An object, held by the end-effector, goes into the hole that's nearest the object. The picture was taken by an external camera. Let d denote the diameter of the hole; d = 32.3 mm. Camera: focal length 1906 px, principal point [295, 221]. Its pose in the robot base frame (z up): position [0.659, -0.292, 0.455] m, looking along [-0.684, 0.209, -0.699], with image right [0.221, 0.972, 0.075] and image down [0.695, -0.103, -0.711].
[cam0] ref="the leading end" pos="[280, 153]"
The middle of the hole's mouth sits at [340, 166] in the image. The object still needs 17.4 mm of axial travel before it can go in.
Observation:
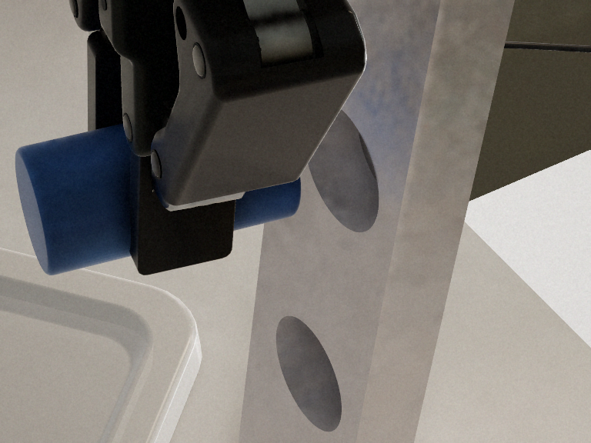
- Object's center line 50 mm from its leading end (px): [64, 204]
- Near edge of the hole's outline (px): [370, 156]
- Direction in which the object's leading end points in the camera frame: [0.94, -0.23, 0.26]
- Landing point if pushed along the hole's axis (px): [345, 130]
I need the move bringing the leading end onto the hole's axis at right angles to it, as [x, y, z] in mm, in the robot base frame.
[-0.3, -0.1, -11.7]
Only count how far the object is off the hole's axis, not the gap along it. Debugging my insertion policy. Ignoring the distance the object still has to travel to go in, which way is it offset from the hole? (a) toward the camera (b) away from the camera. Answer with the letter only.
a
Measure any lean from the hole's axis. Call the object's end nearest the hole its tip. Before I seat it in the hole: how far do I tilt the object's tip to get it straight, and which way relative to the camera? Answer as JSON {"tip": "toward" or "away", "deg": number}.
{"tip": "away", "deg": 10}
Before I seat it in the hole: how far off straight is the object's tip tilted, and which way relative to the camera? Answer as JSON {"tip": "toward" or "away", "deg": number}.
{"tip": "toward", "deg": 10}
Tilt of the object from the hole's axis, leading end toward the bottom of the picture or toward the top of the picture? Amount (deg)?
Down, 6 deg
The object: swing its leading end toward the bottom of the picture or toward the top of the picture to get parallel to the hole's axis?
Up
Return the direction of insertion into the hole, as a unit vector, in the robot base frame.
[-0.32, 0.95, 0.00]
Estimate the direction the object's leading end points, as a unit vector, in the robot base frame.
[-0.13, 0.99, 0.05]
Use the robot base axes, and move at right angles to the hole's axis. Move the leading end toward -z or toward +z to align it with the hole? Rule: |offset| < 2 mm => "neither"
-z
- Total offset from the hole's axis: 11.7 mm
